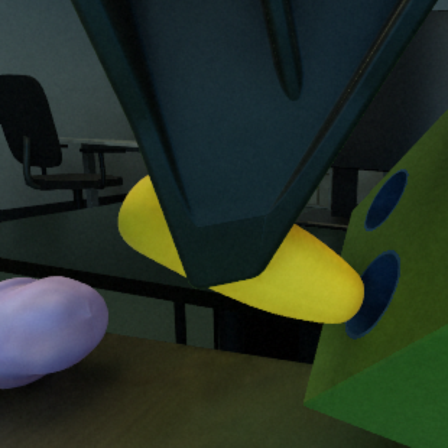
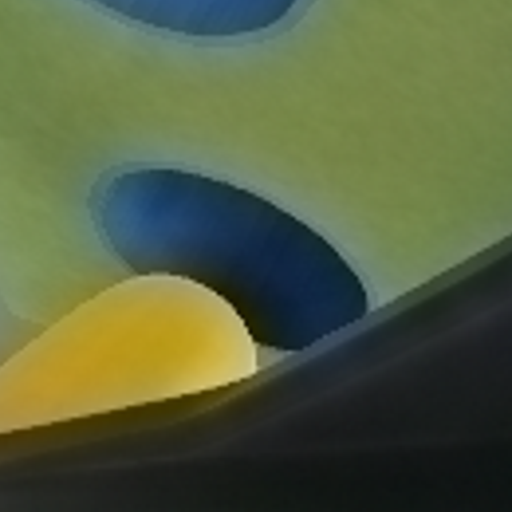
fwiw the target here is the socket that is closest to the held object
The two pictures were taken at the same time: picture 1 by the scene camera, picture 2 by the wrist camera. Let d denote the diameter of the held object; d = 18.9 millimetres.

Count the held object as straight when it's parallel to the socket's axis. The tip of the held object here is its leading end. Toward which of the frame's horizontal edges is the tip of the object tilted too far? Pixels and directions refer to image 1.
Toward the top edge
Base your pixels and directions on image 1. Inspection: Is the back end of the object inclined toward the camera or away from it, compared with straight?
The back end is inclined 7° away from the camera.
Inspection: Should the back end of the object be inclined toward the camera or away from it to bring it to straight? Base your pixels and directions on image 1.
The back end should be inclined 7° toward the camera.
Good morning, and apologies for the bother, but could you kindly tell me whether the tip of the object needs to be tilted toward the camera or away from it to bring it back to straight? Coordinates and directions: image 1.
Away
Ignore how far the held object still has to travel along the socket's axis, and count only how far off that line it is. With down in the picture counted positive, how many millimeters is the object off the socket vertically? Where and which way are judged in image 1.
3.5 mm
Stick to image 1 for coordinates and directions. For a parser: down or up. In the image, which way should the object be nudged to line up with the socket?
up
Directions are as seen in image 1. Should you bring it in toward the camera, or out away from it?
Out away from it
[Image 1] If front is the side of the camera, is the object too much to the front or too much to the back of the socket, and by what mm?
Too much to the front, 0.8 mm.
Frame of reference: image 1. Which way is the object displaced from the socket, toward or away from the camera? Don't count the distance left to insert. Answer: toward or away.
toward
